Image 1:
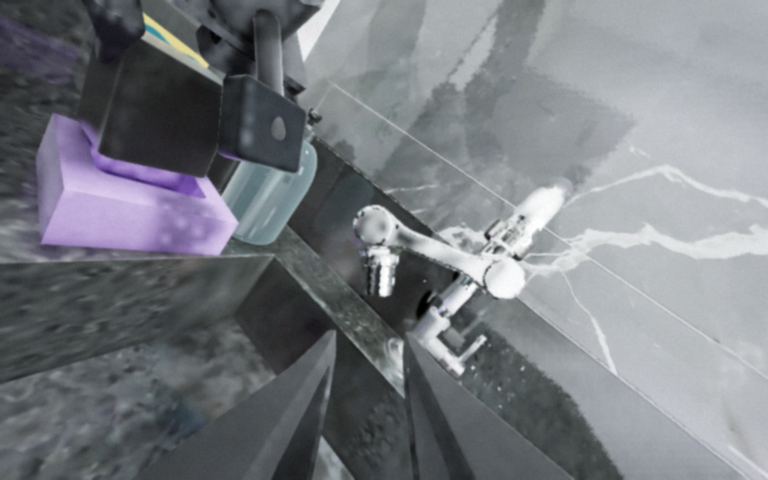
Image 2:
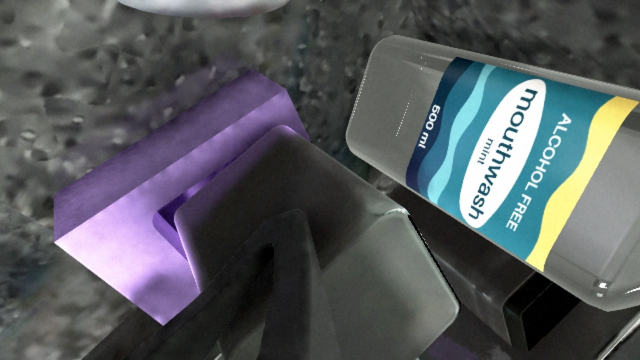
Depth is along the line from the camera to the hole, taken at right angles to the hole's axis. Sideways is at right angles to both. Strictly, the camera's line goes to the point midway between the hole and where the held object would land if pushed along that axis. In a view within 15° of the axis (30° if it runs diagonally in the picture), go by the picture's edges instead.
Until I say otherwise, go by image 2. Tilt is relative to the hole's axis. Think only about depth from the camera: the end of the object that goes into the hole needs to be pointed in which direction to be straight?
Toward the camera
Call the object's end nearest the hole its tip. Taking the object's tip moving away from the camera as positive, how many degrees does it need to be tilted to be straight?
-5°
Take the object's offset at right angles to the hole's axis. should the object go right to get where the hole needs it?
no
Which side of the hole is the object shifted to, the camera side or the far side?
The camera side, 3.8 mm.
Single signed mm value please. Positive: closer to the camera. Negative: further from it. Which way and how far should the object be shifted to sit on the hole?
-3.8
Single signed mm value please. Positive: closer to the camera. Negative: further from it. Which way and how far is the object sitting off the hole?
3.8
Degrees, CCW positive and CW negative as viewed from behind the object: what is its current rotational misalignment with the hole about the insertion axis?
7°
